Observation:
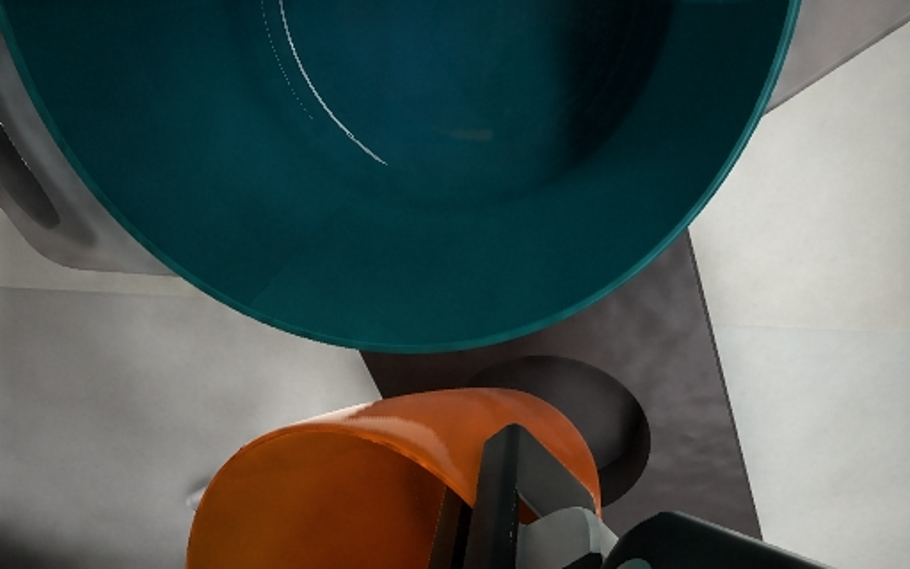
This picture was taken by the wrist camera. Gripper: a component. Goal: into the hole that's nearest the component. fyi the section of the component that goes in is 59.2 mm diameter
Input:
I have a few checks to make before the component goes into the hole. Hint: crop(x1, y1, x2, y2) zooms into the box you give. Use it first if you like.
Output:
crop(280, 39, 810, 569)
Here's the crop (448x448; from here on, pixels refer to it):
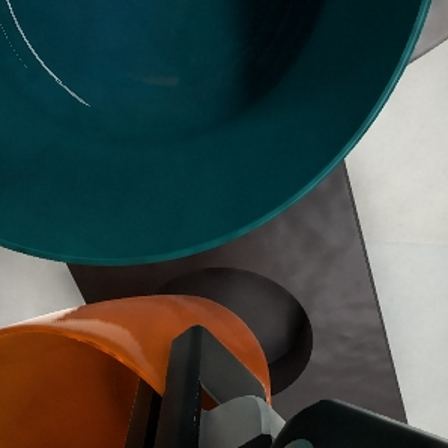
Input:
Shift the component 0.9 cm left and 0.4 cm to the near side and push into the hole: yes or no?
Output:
No. That move goes the wrong way. Tilt the component's tail end 18° right and 19° to the far side, pivoting on its leading end. Move the component 0.9 cm right and 0.4 cm to the near side. Then guide it straight in.
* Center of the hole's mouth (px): (222, 341)
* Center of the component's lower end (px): (193, 369)
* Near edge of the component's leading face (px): (206, 297)
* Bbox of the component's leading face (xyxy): [126, 294, 270, 444]
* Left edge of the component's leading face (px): (126, 353)
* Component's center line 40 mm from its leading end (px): (140, 425)
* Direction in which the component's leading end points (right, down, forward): [0.44, -0.09, 0.89]
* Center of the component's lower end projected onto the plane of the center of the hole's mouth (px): (196, 347)
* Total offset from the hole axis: 1.0 cm
